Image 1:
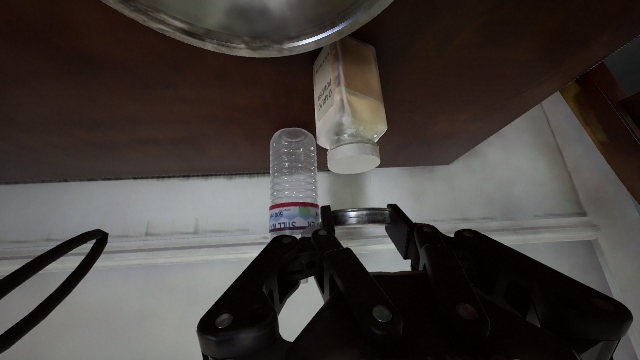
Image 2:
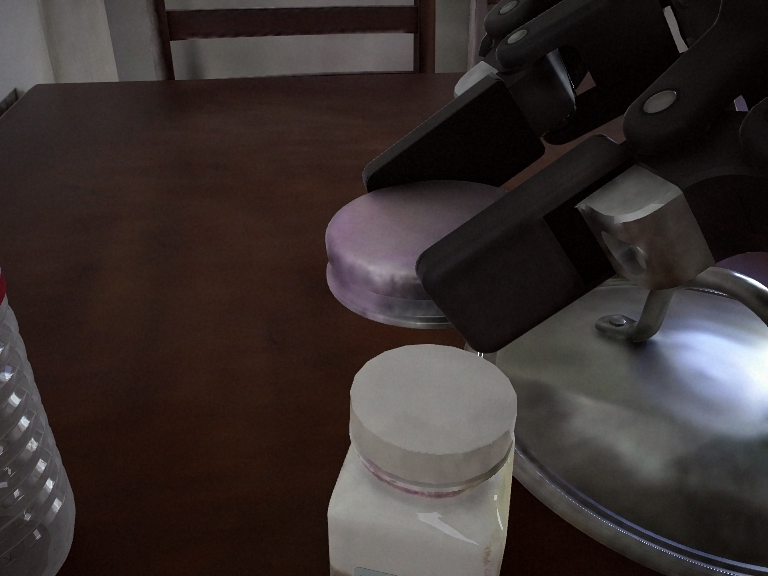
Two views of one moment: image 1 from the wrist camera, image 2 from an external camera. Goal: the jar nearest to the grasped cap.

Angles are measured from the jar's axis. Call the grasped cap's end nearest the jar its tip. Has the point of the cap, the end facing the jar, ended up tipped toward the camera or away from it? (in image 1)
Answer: Toward the camera

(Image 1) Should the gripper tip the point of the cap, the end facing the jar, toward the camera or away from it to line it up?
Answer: Away from it

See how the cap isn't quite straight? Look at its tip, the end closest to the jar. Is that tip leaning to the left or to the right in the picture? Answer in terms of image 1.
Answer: Right

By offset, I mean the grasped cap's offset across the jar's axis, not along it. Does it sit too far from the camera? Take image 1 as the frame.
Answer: Yes.

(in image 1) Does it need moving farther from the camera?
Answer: No.

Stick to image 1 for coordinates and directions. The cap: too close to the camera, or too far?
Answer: Too far
